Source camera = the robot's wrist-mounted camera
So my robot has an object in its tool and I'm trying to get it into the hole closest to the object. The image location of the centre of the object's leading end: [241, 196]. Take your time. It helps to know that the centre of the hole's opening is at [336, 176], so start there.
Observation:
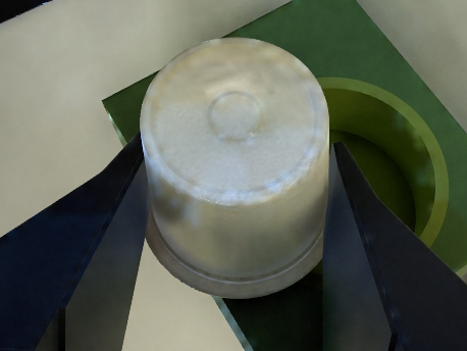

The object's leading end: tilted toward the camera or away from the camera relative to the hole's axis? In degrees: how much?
toward, 1°
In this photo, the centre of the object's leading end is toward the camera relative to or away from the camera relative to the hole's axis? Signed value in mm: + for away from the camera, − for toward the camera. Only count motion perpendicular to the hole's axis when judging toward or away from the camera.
-8.2
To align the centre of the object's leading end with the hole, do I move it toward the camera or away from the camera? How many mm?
away, 8.2 mm
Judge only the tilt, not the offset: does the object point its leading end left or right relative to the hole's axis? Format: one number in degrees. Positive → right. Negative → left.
-1
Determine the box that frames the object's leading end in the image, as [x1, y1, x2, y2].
[139, 106, 341, 298]
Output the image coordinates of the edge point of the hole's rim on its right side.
[436, 184]
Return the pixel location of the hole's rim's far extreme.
[340, 88]
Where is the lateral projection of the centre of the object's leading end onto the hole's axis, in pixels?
[337, 172]
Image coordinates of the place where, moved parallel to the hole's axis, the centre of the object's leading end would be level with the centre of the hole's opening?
[241, 199]
